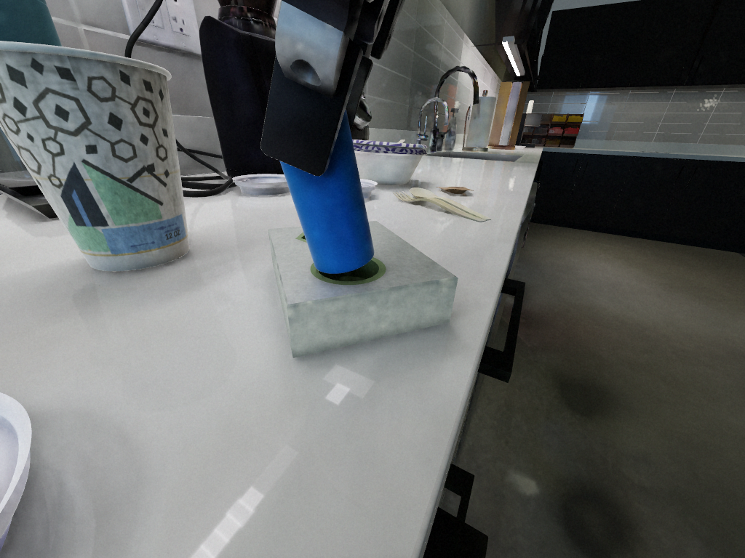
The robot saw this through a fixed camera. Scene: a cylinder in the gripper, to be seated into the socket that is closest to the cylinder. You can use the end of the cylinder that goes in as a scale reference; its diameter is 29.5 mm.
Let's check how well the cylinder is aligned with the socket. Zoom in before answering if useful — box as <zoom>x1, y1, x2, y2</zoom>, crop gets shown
<zoom>280, 160, 440, 320</zoom>
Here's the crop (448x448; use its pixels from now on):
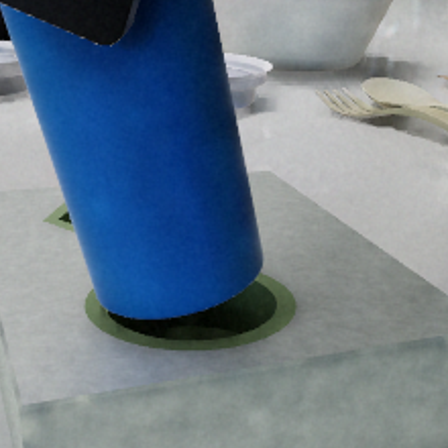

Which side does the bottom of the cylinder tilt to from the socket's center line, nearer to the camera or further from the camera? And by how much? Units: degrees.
5 degrees further

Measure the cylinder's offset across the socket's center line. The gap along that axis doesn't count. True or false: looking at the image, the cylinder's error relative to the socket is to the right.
False

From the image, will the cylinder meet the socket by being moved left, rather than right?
No

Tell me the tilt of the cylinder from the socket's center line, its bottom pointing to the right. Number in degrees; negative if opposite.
12

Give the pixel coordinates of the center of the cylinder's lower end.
[180, 274]

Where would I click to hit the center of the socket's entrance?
[191, 301]

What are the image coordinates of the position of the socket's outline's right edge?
[276, 300]

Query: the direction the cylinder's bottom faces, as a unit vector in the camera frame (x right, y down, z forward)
[0.17, 0.83, 0.53]

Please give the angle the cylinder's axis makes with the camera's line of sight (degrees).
63

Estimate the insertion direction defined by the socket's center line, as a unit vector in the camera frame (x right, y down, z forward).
[-0.03, 0.89, 0.45]

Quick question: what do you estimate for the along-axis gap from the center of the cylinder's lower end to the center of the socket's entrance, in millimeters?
5.3

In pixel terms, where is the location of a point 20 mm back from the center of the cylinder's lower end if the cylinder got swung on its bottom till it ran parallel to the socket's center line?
[179, 159]

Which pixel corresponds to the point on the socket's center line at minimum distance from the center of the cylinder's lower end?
[191, 273]

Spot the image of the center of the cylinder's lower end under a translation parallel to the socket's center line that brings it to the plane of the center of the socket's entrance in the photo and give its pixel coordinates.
[180, 302]
